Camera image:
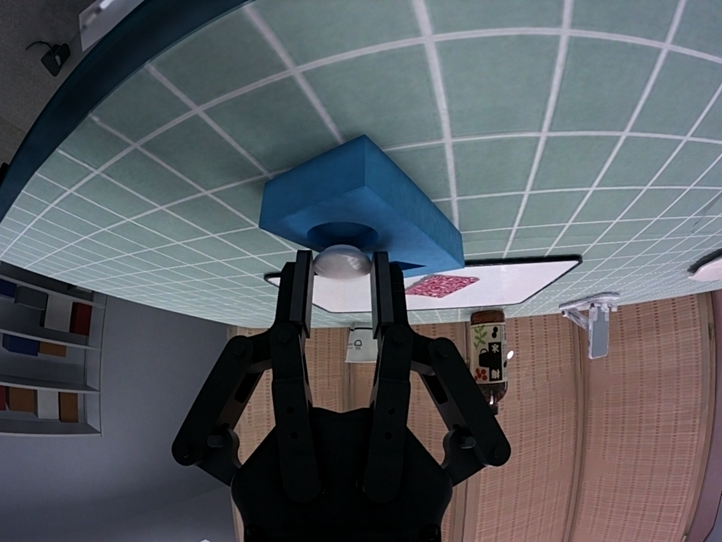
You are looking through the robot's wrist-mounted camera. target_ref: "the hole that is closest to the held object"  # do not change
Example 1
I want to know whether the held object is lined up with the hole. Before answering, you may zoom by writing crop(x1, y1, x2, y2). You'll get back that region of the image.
crop(290, 190, 420, 320)
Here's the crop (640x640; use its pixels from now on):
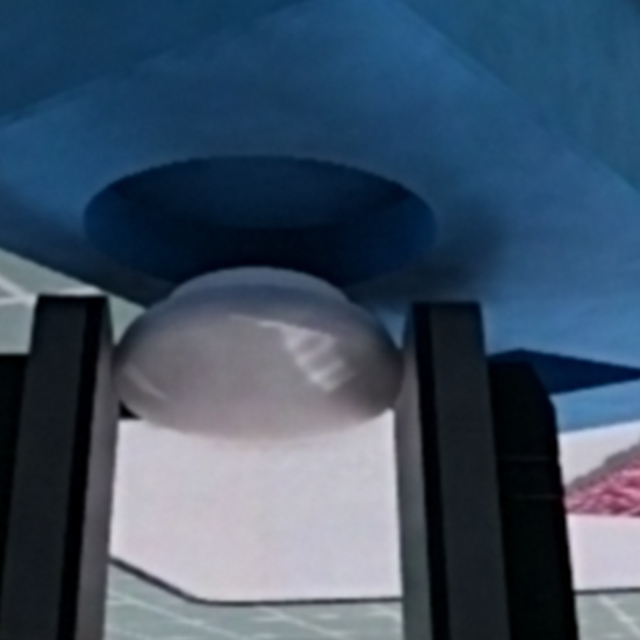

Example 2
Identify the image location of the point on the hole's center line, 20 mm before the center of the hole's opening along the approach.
[255, 441]

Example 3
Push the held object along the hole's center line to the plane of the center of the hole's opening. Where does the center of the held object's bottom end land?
[258, 292]

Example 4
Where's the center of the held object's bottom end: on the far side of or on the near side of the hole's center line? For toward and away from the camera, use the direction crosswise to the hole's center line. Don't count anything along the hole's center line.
Far side

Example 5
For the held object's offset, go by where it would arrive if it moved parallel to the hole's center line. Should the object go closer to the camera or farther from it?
Closer

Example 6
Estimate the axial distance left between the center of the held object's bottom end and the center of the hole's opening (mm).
2

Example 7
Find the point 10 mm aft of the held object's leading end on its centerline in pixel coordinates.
[256, 404]

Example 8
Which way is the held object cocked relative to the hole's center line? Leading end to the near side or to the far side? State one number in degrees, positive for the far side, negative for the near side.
+9.0

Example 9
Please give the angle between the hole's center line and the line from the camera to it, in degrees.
67.7

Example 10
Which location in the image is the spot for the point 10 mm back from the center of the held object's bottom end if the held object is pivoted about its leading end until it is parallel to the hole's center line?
[255, 409]

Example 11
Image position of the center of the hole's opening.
[259, 231]

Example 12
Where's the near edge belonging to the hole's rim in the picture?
[261, 155]

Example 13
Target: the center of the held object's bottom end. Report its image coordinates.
[257, 314]

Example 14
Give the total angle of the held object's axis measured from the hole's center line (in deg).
9.0
